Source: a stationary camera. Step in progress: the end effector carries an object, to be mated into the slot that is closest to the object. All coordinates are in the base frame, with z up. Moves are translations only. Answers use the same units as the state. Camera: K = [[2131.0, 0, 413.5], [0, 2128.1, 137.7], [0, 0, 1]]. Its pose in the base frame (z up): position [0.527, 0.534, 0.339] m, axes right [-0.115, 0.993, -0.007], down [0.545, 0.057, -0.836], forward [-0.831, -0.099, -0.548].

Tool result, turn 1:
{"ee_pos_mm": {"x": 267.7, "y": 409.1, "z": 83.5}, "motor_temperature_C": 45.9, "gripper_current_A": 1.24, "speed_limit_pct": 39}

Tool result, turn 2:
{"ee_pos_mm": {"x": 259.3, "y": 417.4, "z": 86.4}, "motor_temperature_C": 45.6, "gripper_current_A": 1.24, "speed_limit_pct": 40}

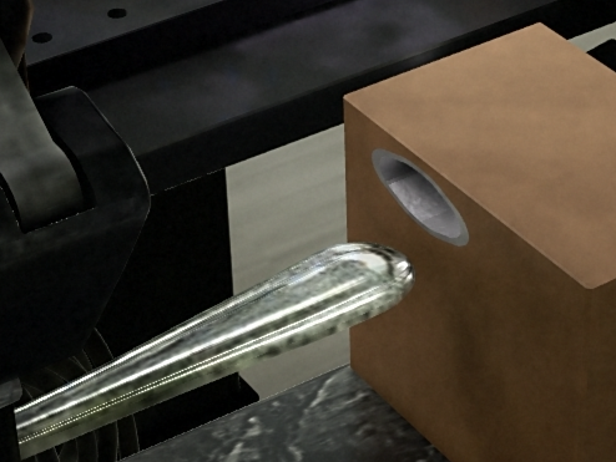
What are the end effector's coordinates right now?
{"x": 259.3, "y": 417.4, "z": 86.4}
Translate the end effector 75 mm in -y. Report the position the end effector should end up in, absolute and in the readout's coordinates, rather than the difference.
{"x": 259.3, "y": 342.4, "z": 86.4}
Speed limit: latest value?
40%
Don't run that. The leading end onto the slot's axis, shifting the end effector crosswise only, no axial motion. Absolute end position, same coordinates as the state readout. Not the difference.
{"x": 254.1, "y": 412.8, "z": 93.7}
